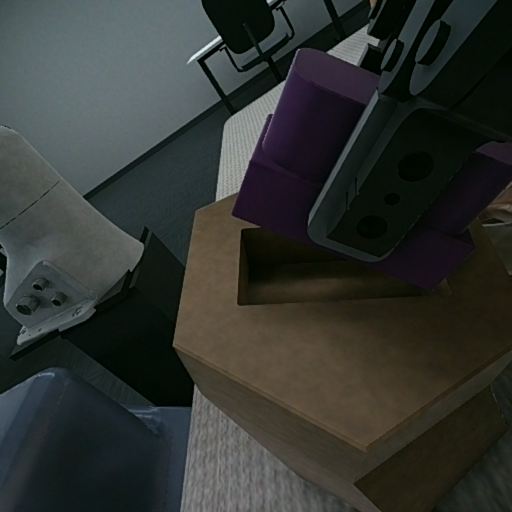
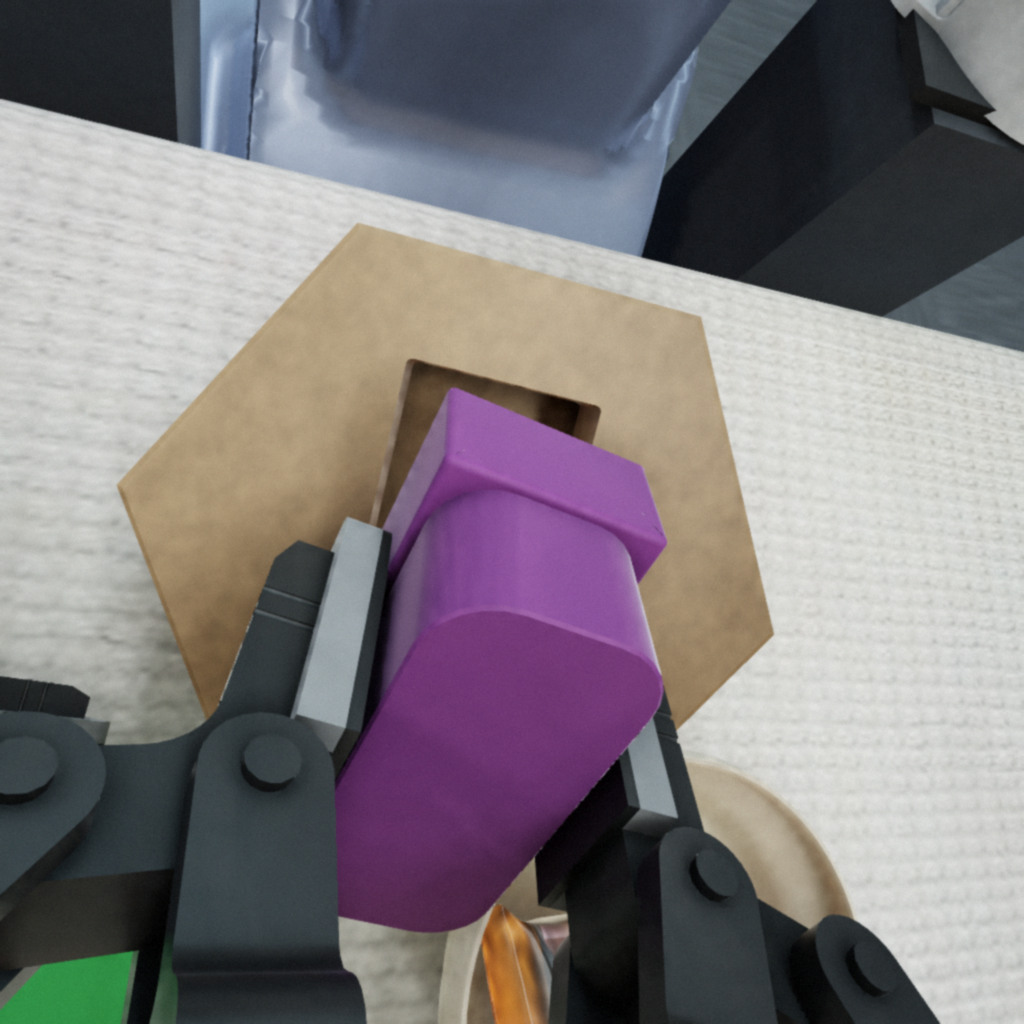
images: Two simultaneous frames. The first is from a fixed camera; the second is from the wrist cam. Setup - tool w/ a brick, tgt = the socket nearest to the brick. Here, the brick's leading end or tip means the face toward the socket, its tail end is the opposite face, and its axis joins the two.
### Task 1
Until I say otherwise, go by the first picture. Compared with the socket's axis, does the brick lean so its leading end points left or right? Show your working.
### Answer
Leading end at (335, 222)
10 mm back along its center line: (350, 197)
If it were straight, that would be at (337, 197)
The difference has a component of 13.8 px right
At about 3.49 px/mm, that's 13.8 / 3.49 = 4.0 mm
Its tail end leans asin(4.0 / 10) = 24° that way, so its leading end points left
Final answer: left
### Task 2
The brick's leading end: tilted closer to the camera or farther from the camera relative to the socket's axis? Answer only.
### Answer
closer
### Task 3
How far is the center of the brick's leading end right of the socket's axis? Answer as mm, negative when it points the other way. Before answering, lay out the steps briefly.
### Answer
Leading end at (335, 222), socket at (334, 257)
Gap along the axis ≈ 17.7 mm
Pushed straight in, it lands at (333, 258)
Its miss has a component of 1.6 px left
Scale that way ≈ 2.93 px/mm
Offset = 1.6 / 2.93 = 0.5 mm
Final answer: -0.5
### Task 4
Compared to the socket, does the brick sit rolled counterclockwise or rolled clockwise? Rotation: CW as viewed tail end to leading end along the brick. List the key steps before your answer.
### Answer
Across its leading end, its midline runs from (241, 186) to (425, 256)
Matched to the socket, that would run from (239, 196) to (421, 245)
So it's rolled about 10° clockwise
Final answer: clockwise
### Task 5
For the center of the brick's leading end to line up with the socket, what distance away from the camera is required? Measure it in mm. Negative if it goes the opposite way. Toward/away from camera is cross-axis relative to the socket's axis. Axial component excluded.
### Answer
+0.4
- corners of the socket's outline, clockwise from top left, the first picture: (240, 228), (420, 215), (452, 294), (236, 306)
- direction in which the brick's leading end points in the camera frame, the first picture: [-0.31, 0.67, 0.67]
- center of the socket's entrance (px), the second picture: (461, 564)
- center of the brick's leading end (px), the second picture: (461, 586)
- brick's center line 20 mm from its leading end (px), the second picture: (459, 679)
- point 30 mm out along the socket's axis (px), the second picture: (463, 612)
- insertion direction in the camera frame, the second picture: [-0.07, -0.17, 0.98]
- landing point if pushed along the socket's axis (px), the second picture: (460, 560)
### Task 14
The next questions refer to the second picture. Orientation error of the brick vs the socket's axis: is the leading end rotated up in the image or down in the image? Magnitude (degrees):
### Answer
25 degrees up
